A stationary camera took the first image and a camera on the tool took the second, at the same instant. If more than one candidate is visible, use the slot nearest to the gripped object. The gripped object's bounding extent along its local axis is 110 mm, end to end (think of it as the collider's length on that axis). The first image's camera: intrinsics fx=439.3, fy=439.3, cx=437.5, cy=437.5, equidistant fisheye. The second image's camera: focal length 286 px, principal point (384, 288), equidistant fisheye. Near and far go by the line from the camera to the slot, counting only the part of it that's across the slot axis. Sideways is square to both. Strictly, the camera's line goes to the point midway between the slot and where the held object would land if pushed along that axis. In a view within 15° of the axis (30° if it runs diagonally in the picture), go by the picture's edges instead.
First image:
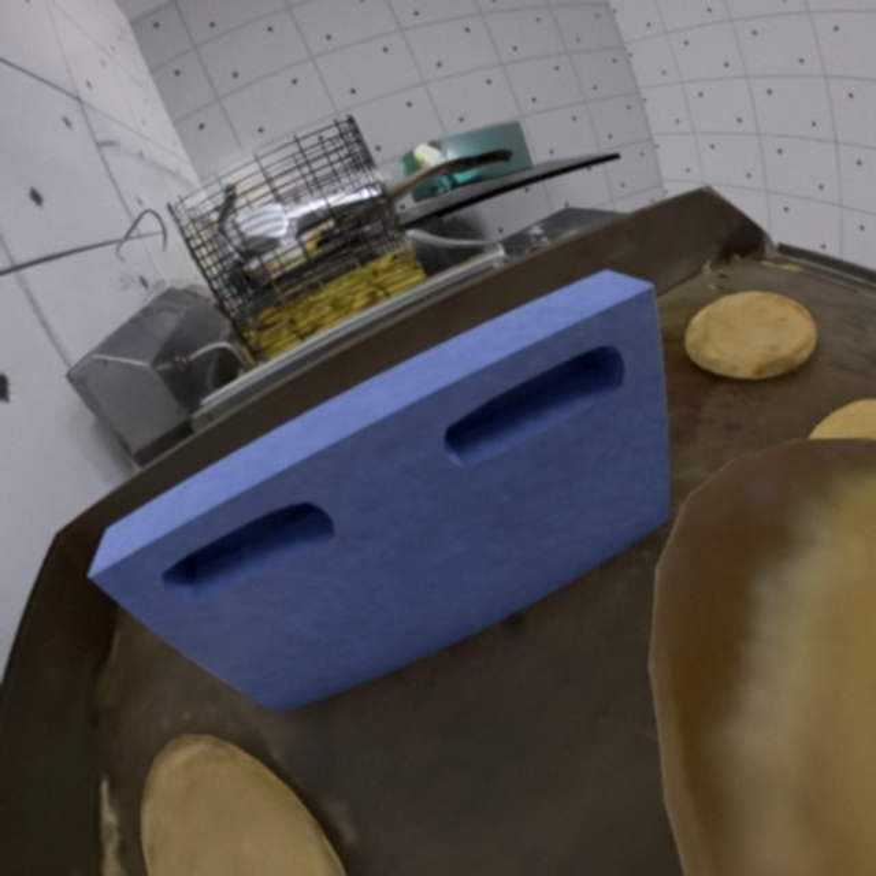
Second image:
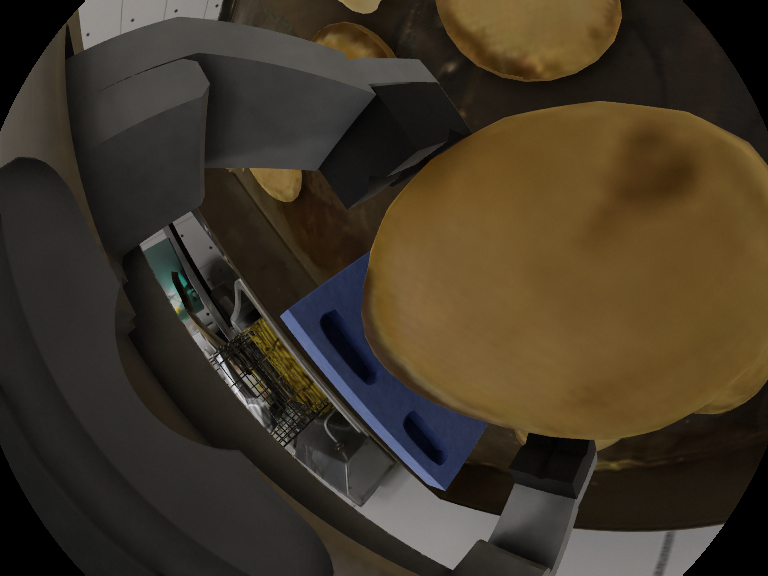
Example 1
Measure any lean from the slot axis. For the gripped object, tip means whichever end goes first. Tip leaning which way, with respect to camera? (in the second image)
Away from the camera.
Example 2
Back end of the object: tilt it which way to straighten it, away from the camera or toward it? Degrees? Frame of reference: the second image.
Away from the camera, 5°
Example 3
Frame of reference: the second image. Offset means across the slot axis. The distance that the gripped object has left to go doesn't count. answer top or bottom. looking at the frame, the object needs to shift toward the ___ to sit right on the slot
top
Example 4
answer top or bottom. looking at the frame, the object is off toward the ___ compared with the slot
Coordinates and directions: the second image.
bottom
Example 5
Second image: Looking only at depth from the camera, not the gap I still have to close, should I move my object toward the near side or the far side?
Toward the far side.
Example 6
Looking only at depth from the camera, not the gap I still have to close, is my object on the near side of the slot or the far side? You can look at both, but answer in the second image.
It's on the near side.
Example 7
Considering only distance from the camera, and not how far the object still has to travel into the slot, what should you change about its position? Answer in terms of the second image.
Move it farther from the camera
